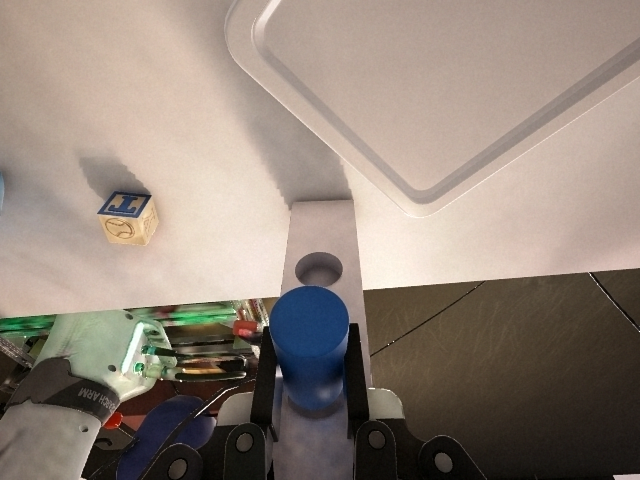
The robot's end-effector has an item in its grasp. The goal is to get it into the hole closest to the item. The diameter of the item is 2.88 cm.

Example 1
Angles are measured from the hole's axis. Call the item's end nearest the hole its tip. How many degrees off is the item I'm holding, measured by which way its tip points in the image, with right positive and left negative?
-1.6°

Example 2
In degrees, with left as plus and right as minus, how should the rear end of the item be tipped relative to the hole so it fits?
+1.6°

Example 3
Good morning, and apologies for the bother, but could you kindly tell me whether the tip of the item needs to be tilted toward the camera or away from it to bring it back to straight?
Toward
